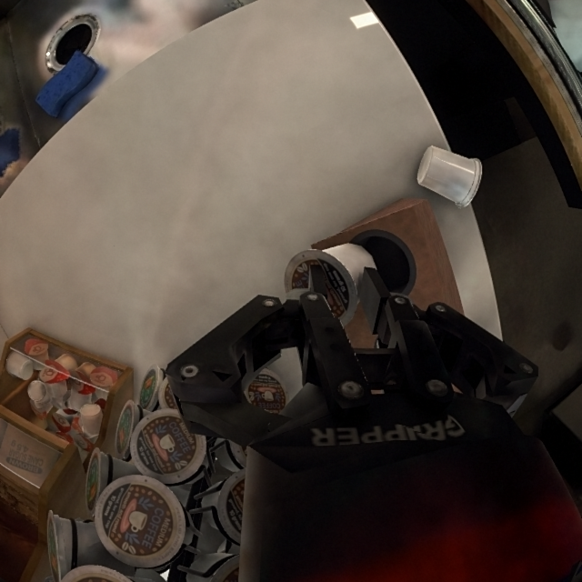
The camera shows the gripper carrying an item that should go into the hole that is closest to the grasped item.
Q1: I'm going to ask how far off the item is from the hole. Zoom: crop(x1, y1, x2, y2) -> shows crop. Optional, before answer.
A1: crop(260, 180, 430, 350)
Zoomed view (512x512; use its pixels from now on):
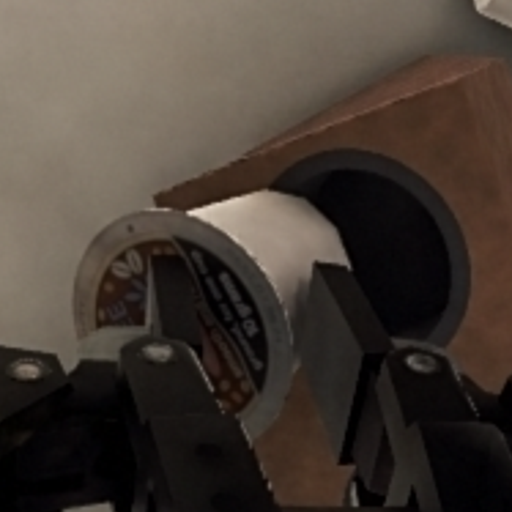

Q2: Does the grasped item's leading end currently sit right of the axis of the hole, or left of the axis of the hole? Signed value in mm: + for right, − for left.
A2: -17.8

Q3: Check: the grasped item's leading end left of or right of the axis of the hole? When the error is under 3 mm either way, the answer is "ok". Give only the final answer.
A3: left

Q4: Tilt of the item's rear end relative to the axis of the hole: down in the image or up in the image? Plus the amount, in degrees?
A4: down, 1°

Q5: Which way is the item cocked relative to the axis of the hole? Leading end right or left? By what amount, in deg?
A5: right, 1°
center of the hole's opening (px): (354, 268)
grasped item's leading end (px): (279, 266)
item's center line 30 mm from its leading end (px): (214, 309)
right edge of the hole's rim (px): (450, 292)
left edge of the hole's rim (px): (265, 246)
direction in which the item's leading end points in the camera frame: [0.60, -0.35, 0.72]
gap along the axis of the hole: 2.5 mm
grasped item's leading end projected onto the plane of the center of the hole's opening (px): (283, 263)
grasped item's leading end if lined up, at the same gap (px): (351, 271)
